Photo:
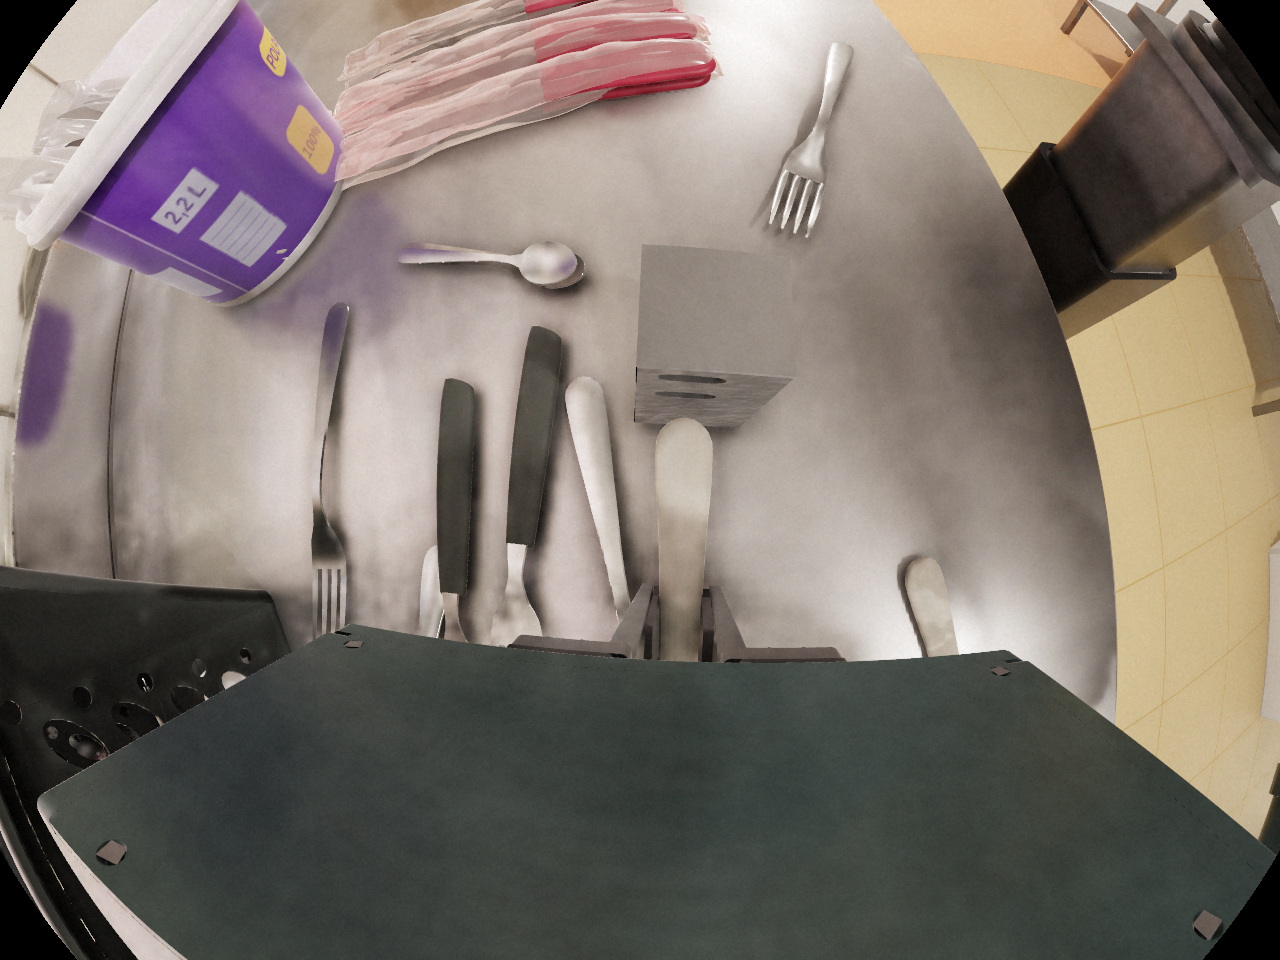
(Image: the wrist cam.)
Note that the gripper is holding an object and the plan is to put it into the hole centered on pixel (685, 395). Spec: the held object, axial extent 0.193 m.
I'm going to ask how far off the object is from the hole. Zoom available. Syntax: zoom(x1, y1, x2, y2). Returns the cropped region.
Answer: zoom(520, 300, 840, 620)
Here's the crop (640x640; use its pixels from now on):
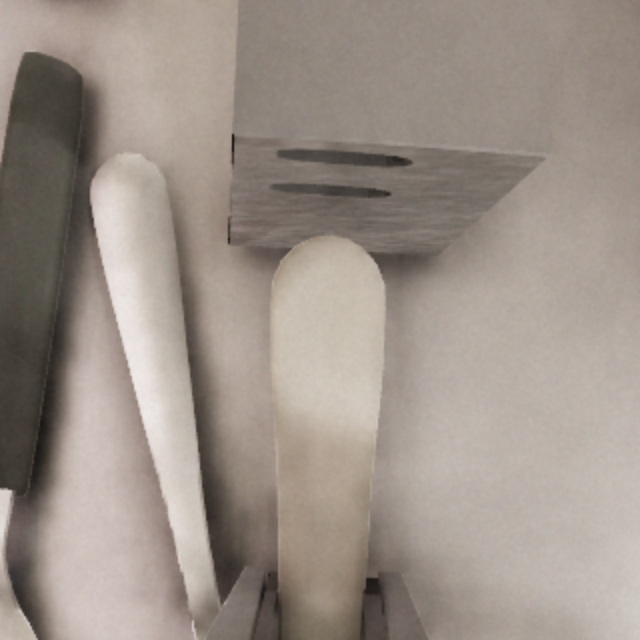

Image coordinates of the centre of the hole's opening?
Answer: (330, 190)

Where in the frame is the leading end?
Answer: (329, 235)

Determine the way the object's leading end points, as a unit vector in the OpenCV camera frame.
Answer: [0.02, -1.00, 0.03]

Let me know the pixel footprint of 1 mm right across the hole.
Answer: 6.1

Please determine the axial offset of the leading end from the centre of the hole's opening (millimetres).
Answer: 6

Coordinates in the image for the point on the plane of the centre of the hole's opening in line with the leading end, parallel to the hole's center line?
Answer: (330, 200)

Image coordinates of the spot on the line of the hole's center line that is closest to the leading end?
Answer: (329, 226)

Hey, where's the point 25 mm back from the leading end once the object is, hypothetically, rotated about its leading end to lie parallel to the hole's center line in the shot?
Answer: (324, 383)

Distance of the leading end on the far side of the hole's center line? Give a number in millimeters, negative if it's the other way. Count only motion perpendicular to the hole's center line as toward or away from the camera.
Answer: 7

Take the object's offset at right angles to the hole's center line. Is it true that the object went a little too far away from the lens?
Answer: Yes

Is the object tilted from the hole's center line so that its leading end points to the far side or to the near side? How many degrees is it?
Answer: 3° to the near side

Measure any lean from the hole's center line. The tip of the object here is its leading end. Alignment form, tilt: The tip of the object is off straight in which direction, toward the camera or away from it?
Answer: The tip is off straight by 3° toward the camera.
